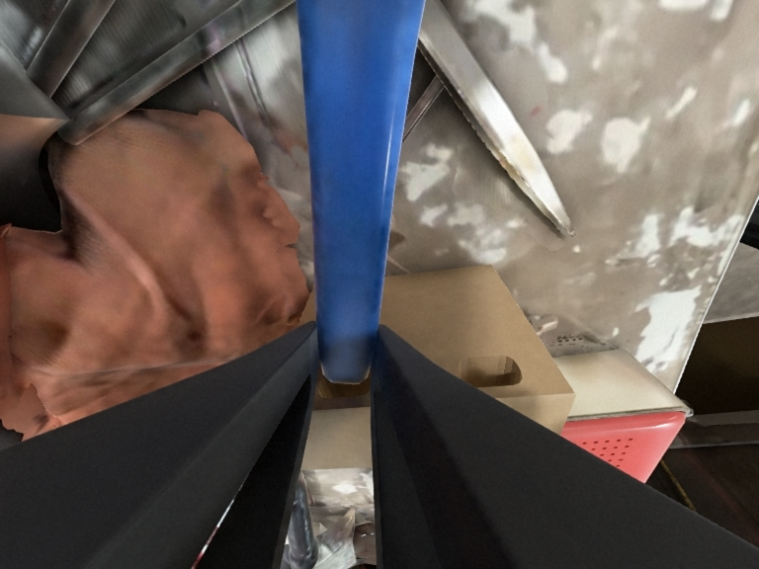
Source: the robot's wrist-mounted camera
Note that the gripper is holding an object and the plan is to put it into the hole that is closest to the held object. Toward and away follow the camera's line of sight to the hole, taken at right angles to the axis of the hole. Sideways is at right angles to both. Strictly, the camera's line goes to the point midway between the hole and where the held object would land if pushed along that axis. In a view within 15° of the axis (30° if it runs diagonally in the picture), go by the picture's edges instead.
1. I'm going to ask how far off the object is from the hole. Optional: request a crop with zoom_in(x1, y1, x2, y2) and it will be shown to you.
zoom_in(230, 210, 490, 470)
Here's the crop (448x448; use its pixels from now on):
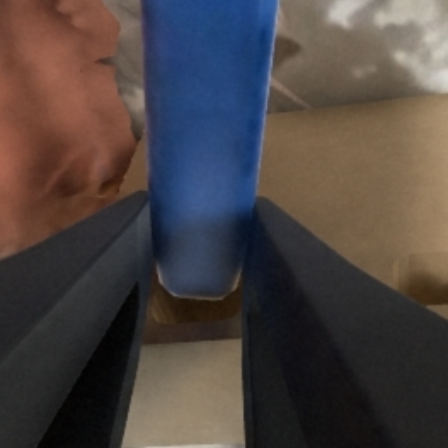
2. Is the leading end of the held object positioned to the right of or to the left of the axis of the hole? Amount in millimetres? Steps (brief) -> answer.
Leading end at (198, 287), hole at (199, 295)
Gap along the axis ≈ 2.6 mm
Pushed straight in, it lands at (201, 296)
Its miss has a component of 2.6 px to the right
Scale that way ≈ 5.37 px/mm
Offset = 2.6 / 5.37 = 0.5 mm
Answer: 0.5 mm right
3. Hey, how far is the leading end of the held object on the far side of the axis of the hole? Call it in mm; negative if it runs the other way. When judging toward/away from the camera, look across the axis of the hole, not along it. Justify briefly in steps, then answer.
Leading end at (198, 287), hole at (199, 295)
Gap along the axis ≈ 2.6 mm
Pushed straight in, it lands at (201, 296)
Its miss has a component of 1.6 px nearer to the camera
Scale that way ≈ 4.19 px/mm
Offset = 1.6 / 4.19 = 0.4 mm
Answer: -0.4
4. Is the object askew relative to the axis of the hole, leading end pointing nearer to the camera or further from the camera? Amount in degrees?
13° further
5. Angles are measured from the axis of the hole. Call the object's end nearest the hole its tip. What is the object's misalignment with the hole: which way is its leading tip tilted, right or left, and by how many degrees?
Left, 11 degrees
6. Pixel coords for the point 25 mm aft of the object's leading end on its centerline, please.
(203, 201)
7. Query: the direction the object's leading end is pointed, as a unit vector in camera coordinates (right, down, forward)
[-0.11, 0.75, 0.65]
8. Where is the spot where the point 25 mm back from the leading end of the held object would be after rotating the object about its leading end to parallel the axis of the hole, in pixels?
(163, 187)
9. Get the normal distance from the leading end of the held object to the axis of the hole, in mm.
0.6
